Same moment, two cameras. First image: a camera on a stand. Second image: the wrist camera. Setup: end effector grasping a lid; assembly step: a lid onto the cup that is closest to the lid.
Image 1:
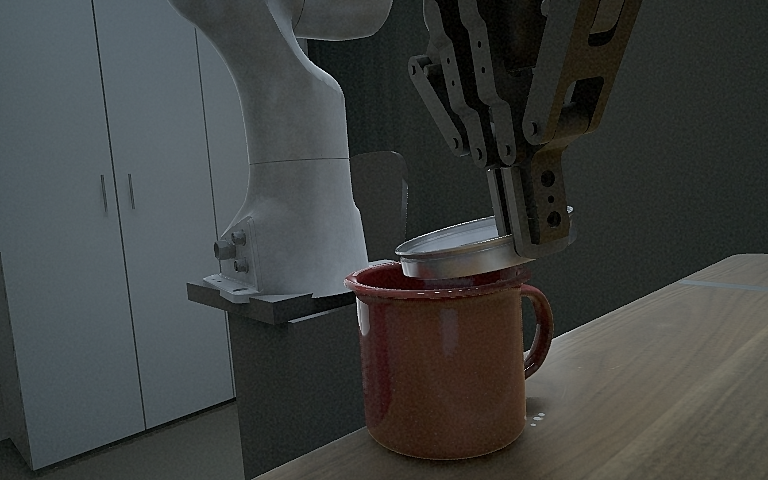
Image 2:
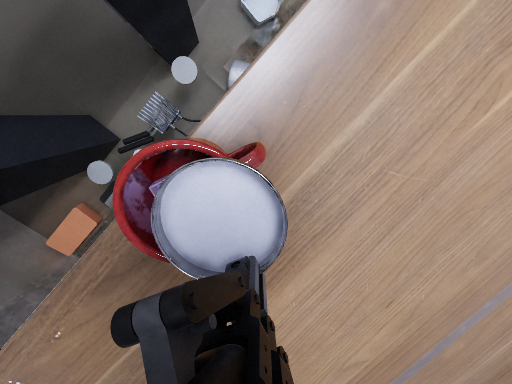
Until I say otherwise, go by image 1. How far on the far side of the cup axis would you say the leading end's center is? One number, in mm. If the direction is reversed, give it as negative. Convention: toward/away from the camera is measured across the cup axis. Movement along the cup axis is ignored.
-4.8

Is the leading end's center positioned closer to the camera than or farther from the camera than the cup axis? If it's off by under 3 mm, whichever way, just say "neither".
closer

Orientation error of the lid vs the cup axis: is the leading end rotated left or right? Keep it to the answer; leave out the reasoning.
right

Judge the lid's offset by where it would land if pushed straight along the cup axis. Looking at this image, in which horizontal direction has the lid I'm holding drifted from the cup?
To the right.
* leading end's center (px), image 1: [487, 254]
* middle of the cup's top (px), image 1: [435, 271]
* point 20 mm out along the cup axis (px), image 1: [433, 232]
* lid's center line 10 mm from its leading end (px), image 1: [483, 234]
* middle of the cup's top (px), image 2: [184, 207]
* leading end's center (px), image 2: [222, 218]
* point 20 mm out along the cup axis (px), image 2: [180, 218]
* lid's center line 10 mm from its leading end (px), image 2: [219, 224]
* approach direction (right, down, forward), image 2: [-0.14, -0.29, 0.95]
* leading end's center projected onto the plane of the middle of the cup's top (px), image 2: [222, 213]
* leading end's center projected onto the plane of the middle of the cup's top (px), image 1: [488, 270]
